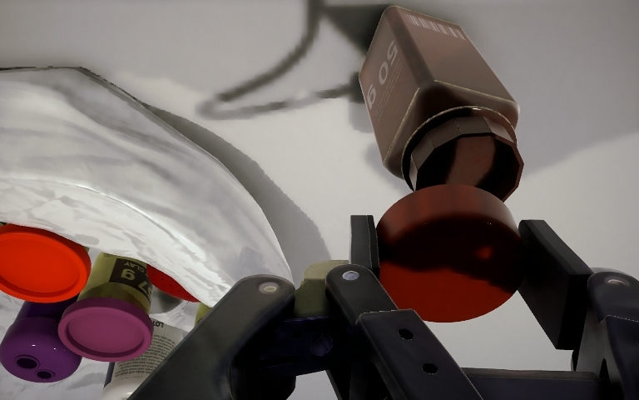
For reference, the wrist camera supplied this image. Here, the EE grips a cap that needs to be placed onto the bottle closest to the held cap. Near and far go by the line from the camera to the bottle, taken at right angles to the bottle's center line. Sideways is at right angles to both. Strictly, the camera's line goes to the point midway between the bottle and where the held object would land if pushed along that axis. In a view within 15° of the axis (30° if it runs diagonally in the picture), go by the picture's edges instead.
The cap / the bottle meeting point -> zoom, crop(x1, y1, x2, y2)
crop(289, 50, 639, 400)
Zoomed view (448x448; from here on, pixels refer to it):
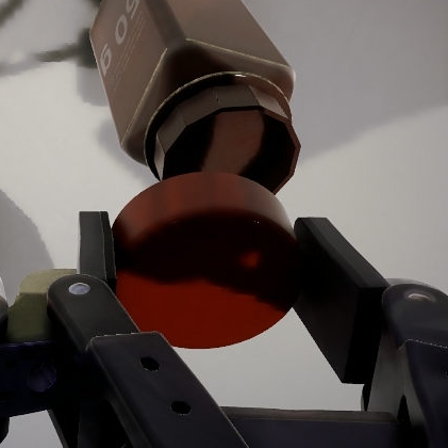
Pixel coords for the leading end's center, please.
(197, 245)
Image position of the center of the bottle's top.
(230, 165)
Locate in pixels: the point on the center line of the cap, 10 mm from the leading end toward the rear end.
(204, 273)
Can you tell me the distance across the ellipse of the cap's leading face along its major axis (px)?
185 px
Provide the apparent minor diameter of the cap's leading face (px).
138 px
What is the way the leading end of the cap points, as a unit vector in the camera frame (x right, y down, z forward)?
[0.05, -0.57, 0.82]
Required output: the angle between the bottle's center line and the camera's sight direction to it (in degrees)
41.5°
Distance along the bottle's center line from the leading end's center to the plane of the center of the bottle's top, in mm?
26.3 mm
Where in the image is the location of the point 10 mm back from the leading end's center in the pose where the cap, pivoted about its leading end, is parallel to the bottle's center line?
(208, 275)
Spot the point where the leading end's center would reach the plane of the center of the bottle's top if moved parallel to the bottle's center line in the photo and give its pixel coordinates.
(173, 179)
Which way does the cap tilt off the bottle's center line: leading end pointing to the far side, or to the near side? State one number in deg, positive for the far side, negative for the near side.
6.6
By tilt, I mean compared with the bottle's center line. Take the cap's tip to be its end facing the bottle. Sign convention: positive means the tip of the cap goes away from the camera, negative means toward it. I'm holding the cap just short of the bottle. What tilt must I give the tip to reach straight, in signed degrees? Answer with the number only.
-6.6
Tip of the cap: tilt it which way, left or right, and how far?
4.3° to the left
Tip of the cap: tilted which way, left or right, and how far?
4.3° to the right
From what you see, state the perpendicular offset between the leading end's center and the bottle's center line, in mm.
15.7 mm
